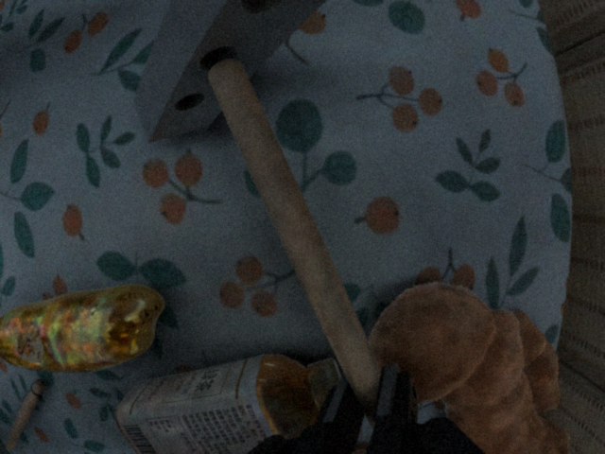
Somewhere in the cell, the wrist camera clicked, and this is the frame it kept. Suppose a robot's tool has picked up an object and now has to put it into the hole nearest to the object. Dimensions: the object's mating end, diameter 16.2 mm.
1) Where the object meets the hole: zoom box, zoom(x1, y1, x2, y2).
zoom(130, 30, 270, 170)
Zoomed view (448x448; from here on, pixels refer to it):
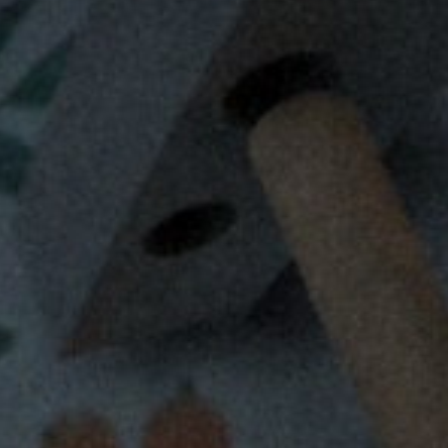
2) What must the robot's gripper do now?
Shift the object 4.9 mm to the near side. Then push it straight in.
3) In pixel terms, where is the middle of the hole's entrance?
[281, 90]
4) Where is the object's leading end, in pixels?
[293, 110]
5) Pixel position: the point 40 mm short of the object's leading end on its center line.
[402, 351]
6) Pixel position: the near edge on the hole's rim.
[269, 61]
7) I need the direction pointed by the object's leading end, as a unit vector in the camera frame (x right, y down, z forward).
[-0.42, -0.91, -0.07]
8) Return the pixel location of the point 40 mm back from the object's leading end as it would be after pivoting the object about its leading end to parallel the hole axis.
[400, 354]
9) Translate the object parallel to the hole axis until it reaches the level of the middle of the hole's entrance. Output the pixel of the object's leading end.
[290, 104]
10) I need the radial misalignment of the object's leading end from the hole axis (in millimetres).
4.9 mm
